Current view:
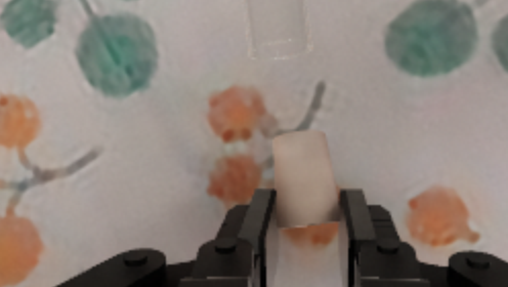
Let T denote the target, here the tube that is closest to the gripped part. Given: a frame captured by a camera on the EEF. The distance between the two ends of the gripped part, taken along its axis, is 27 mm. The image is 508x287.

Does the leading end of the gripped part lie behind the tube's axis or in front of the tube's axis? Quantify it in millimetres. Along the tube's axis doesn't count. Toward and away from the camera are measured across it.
Can't tell exactly from this view: somewhere between 3.0 mm in front and 7.0 mm behind. I'd look again from closer, or from another side.

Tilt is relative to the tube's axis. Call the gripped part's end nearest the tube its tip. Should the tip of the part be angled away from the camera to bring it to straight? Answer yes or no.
no

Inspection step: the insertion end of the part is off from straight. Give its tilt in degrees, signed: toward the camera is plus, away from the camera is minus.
-5°

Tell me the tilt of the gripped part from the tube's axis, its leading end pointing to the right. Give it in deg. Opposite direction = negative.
0

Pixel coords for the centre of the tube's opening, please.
(280, 52)

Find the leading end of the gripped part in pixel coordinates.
(299, 135)

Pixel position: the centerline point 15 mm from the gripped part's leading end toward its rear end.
(305, 185)

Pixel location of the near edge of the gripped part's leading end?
(298, 130)

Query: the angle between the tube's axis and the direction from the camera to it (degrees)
75

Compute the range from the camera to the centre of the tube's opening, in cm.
16.2 cm

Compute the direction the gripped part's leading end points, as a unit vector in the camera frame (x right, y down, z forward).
[-0.12, -0.98, 0.14]

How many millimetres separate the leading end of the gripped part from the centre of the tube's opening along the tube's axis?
25.8 mm

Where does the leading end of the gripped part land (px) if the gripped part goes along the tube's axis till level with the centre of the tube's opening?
(289, 51)
